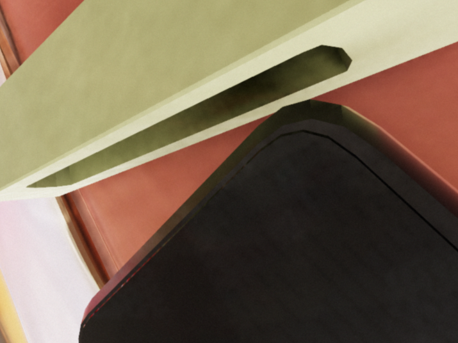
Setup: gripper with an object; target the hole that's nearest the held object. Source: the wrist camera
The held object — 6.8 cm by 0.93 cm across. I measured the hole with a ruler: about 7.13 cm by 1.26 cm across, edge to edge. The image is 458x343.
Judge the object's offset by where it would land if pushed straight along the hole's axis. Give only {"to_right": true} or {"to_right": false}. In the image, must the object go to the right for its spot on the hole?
{"to_right": false}

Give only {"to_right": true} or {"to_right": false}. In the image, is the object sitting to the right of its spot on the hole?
{"to_right": true}

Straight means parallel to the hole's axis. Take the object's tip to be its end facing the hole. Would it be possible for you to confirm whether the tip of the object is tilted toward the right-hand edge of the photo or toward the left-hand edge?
It is tilted toward the left-hand edge.

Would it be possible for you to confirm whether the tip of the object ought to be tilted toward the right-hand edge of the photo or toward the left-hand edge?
It ought to be tilted toward the right-hand edge.

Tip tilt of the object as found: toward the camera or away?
As found, the tip is tilted 15° away from the camera.
